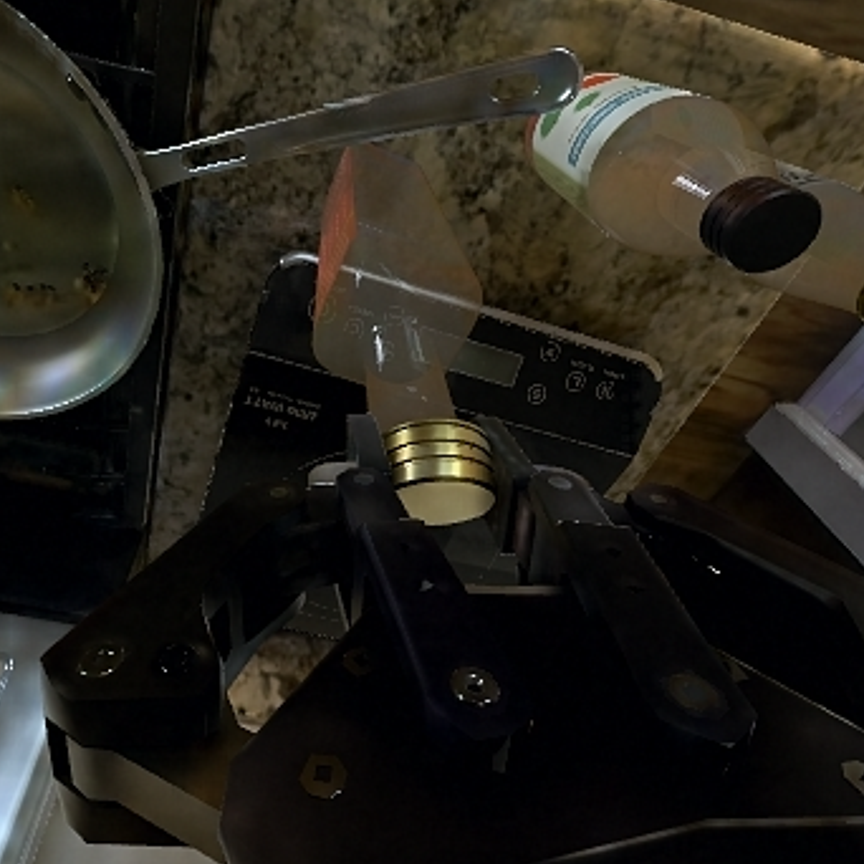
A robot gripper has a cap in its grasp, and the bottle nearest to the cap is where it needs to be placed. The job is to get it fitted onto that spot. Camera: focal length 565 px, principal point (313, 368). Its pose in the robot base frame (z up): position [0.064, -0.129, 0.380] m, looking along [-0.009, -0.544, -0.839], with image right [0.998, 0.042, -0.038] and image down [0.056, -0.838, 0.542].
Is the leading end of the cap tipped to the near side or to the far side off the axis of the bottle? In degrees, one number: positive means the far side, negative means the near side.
-21

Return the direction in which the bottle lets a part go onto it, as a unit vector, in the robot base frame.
[0.00, 0.00, -1.00]

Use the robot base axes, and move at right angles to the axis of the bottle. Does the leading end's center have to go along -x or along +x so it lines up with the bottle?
-x

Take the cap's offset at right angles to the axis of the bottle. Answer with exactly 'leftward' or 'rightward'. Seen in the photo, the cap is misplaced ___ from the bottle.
rightward

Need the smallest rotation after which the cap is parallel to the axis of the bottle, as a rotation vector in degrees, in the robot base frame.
[-22, -2, 0]

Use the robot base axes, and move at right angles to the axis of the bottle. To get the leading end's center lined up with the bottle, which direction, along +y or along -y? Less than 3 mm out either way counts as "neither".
neither

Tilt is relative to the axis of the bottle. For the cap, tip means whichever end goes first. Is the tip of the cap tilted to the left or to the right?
The tip is tilted to the right.

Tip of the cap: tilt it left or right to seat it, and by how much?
Left by 4°
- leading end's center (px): (429, 446)
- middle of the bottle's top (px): (414, 434)
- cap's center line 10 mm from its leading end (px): (433, 481)
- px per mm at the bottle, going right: 3.6
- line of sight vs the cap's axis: 63 degrees
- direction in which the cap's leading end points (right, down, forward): [0.01, -0.82, 0.58]
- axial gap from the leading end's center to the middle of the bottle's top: 5.7 mm
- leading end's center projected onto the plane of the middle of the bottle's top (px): (426, 433)
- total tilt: 22 degrees
